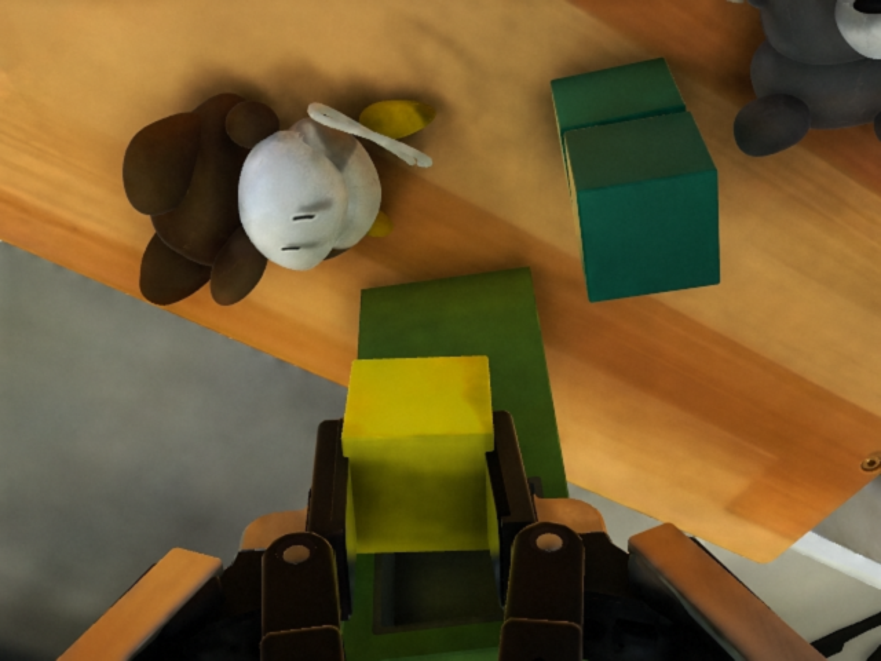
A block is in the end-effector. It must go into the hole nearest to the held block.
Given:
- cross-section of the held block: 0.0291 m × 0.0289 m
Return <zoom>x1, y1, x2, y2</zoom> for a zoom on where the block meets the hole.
<zoom>260, 261, 660, 661</zoom>
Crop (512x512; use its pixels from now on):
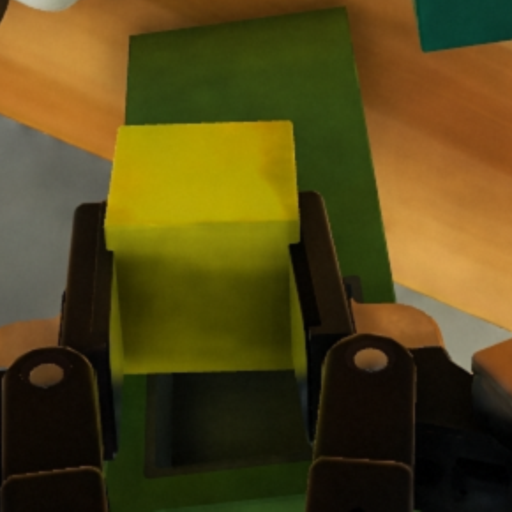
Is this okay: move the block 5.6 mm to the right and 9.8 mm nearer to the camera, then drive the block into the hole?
Not yet. Swing the block's tail end 7.5° to the left and 7.2° nearer to the camera, pivoting on its leading end. Then make that move, and slide it straight in.
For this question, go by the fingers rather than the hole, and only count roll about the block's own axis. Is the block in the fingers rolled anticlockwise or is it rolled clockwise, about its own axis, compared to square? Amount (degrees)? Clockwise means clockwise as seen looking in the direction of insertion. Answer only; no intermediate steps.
0.7° clockwise
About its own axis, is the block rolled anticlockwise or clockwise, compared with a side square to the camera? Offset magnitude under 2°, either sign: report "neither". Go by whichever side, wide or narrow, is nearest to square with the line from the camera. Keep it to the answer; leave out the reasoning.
Clockwise
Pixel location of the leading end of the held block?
[211, 314]
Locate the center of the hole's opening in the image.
[258, 370]
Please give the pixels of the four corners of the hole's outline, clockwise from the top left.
[158, 306], [351, 282], [373, 444], [154, 469]
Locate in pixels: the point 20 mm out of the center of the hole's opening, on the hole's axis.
[240, 287]
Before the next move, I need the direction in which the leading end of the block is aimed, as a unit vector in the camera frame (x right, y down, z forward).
[0.04, 0.87, 0.50]
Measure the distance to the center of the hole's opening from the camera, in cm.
22.2 cm
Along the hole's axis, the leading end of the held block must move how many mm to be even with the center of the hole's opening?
5.0 mm
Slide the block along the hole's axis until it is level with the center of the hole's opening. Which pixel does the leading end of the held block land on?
[216, 334]
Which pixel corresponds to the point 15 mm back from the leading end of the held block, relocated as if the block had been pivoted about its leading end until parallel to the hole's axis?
[197, 252]
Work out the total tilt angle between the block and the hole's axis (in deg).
10.4
